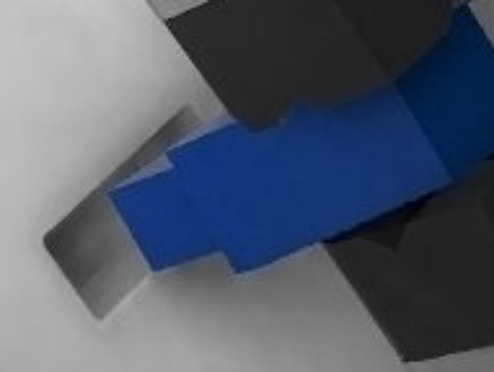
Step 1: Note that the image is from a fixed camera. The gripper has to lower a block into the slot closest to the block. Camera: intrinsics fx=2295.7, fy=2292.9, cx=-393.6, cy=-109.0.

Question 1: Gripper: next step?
Twist the block 7° counterclockwise, as seen from its back end. Move the block 1 mm down in the image and 1 mm toward the camera. Then guide it straight in.
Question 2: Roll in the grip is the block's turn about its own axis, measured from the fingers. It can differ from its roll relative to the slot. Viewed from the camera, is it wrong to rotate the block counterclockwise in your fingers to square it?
No
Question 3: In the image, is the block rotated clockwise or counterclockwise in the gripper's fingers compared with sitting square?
clockwise
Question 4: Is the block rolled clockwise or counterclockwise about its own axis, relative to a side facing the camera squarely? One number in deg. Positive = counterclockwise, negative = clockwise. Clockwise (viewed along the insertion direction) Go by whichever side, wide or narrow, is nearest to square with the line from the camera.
11
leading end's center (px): [209, 177]
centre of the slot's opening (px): [147, 208]
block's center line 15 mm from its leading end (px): [345, 129]
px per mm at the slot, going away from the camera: 10.2
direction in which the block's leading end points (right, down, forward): [-0.41, 0.33, 0.85]
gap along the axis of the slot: 6 mm
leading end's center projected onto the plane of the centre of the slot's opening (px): [157, 195]
